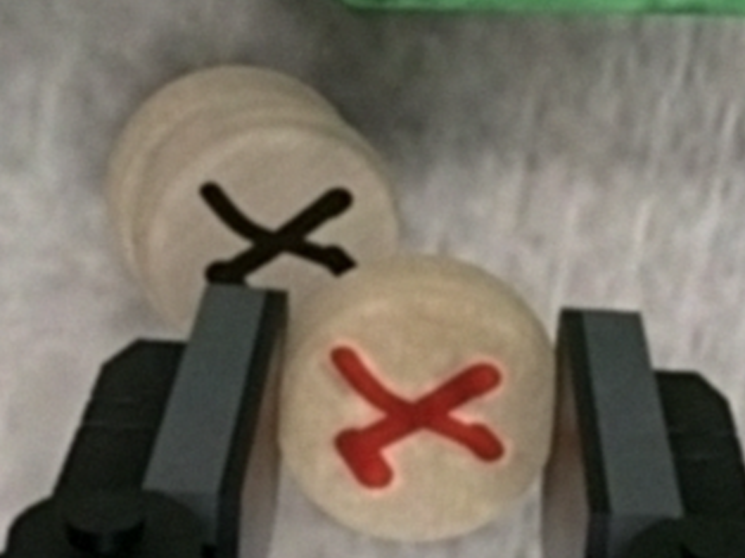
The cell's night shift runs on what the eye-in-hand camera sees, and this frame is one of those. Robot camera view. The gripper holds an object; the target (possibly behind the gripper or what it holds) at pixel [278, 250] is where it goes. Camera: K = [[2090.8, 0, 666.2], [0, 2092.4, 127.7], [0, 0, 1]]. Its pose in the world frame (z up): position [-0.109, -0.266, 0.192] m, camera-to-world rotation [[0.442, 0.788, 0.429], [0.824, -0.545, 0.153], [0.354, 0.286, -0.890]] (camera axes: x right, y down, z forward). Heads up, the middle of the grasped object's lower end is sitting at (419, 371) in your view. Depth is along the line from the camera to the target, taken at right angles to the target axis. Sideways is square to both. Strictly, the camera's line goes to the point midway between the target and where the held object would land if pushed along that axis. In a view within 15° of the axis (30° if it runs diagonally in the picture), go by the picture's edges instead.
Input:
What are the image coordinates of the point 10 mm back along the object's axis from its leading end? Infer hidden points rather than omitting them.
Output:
(416, 423)
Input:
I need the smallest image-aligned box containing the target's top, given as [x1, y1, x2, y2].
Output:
[148, 127, 402, 369]
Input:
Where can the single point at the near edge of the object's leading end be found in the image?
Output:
(357, 260)
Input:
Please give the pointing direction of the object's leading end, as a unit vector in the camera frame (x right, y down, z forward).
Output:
[-0.09, -0.33, 0.94]
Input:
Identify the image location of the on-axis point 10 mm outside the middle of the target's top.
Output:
(300, 288)
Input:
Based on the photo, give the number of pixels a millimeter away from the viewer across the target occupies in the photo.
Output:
10.1
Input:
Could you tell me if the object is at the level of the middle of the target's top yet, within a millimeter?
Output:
No
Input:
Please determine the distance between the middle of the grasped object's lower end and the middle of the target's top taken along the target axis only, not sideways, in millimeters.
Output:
14 mm
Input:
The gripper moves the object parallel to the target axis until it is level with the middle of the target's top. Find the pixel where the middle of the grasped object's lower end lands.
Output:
(382, 314)
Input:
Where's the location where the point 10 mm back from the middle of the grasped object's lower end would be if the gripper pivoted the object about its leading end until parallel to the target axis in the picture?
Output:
(448, 417)
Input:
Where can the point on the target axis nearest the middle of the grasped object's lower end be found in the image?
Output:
(308, 304)
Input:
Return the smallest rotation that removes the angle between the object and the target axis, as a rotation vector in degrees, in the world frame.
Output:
[-15, 6, 0]
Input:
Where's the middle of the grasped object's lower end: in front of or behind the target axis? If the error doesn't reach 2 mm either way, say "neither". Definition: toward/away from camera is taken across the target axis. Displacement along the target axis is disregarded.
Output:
Behind
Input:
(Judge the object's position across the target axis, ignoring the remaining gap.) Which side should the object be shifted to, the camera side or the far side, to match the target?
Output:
The camera side, 11 mm.
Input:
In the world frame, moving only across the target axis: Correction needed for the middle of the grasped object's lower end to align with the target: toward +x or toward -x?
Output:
-x
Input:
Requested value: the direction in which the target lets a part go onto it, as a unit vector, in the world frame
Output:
[0.00, 0.00, -1.00]
